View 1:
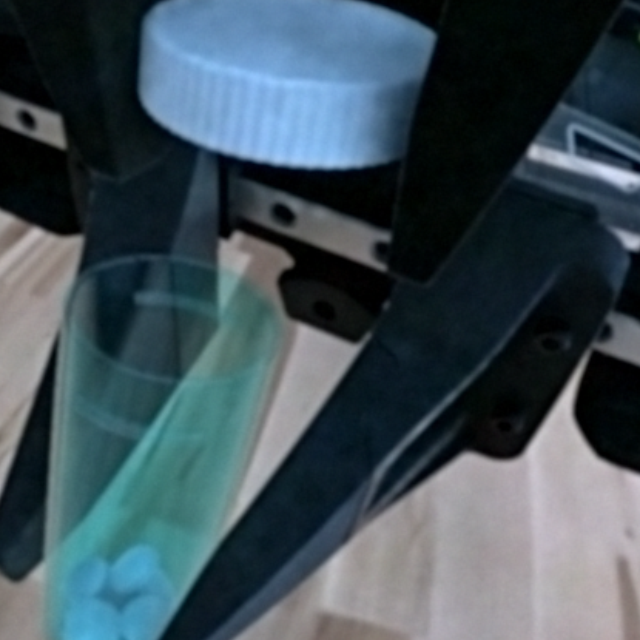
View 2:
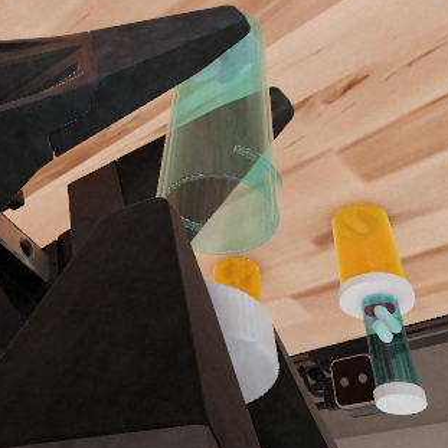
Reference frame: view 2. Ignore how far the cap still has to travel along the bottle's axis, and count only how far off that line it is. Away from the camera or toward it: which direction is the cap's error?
Toward the camera.

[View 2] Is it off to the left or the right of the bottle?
left

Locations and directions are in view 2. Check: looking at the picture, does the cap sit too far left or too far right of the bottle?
Too far left

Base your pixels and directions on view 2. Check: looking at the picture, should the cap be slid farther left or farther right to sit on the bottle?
Farther right

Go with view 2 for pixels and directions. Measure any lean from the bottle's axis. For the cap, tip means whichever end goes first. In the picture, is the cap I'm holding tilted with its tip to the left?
Yes

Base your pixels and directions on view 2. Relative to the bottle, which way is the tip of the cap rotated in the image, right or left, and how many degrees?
Left, 7 degrees
